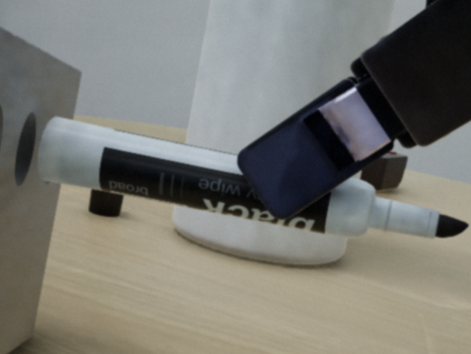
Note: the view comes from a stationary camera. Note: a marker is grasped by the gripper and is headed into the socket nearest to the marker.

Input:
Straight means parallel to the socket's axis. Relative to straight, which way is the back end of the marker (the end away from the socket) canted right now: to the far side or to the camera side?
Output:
Camera side
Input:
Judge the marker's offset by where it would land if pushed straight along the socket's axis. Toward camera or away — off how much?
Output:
9 mm away from the camera.
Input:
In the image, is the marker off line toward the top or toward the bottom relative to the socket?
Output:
Toward the top
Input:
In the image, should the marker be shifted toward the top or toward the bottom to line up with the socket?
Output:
Toward the bottom
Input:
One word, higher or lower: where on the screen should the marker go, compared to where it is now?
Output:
lower
